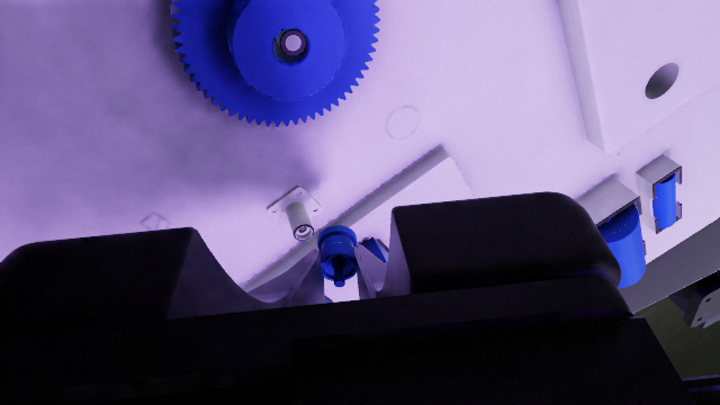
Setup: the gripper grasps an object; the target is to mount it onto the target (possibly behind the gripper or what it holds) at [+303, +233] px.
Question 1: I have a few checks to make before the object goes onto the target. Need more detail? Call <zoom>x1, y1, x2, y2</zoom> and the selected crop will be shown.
<zoom>260, 160, 430, 330</zoom>
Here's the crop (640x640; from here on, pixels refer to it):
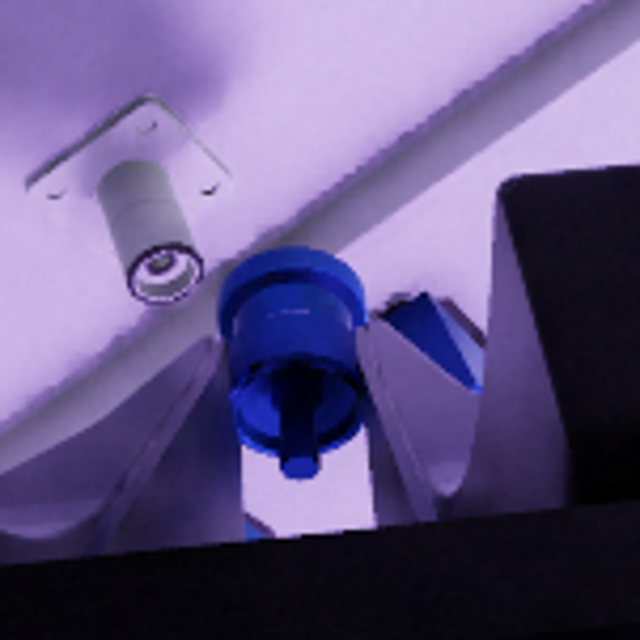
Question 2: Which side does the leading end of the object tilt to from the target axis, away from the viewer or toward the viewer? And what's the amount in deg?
6 degrees away
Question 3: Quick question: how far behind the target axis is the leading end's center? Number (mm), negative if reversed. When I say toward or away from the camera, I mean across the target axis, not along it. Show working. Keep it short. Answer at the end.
Leading end at x=291, y=300, target at x=166, y=276
Gap along the axis ≈ 13.4 mm
Pushed straight on, it lands at x=253, y=215
Its miss has a component of 23.7 px toward the viewer
Scale that way ≈ 6.88 px/mm
Offset = 23.7 / 6.88 = 3.4 mm
Answer: -3.4
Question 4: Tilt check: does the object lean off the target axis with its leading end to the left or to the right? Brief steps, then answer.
Leading end at x=291, y=300
20 mm back along its center line: x=298, y=449
If it were straight, that would be at x=356, y=447
The difference has a component of 54.1 px to the left
At about 11.16 px/mm, that's 54.1 / 11.16 = 4.8 mm
Its tail end leans asin(4.8 / 20) = 14° that way, so its leading end points to the right
Answer: right
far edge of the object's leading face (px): x=308, y=353
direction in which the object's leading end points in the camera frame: [-0.07, -0.60, 0.80]
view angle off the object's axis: 42 degrees
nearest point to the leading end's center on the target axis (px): x=198, y=364
